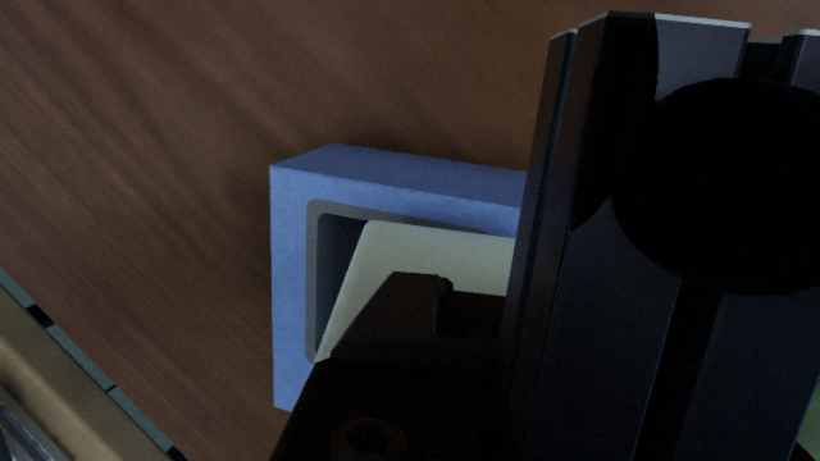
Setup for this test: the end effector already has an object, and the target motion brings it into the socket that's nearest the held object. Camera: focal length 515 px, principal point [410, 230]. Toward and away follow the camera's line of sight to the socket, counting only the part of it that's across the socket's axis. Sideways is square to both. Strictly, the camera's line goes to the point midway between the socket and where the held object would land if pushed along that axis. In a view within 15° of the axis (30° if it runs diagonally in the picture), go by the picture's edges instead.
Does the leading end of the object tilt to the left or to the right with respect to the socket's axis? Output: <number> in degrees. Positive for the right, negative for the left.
-10
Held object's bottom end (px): [435, 306]
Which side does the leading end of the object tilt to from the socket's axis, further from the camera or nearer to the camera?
Further
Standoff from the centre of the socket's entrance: 5.7 mm
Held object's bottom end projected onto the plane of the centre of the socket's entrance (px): [442, 295]
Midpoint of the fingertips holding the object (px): [451, 433]
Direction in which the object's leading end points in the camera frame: [0.08, -0.25, 0.96]
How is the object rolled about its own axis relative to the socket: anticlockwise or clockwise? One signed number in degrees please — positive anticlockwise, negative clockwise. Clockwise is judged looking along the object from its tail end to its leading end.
-1
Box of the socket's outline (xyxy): [315, 211, 477, 395]
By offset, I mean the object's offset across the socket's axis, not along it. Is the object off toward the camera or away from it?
toward
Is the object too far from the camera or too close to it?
Too close to the camera, by 11.1 mm.
